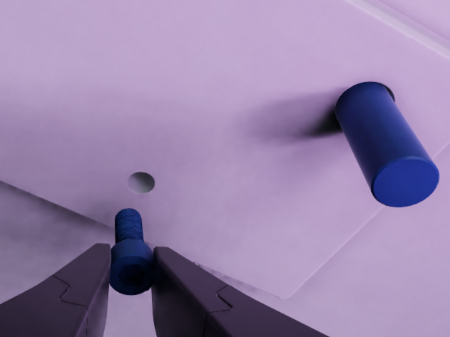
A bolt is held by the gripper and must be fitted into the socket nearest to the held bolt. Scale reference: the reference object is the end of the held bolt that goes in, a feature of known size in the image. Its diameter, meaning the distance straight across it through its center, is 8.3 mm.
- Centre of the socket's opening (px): x=140, y=183
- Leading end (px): x=128, y=219
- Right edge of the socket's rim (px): x=154, y=184
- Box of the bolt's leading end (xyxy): [114, 208, 141, 231]
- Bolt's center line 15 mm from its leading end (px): x=130, y=247
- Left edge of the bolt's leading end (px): x=114, y=219
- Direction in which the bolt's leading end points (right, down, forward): [-0.04, -0.38, 0.92]
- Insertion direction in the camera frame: [0.06, -0.55, 0.84]
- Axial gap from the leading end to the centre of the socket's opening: 18 mm
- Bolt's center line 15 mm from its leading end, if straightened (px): x=125, y=255
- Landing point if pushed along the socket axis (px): x=131, y=183
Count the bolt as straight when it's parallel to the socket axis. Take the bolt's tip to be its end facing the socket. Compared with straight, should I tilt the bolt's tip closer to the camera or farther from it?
Closer to the camera.
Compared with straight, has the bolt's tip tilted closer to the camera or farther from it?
Farther from the camera.
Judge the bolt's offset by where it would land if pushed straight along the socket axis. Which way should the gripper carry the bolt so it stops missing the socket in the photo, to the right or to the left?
It should carry it to the right.
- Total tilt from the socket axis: 12°
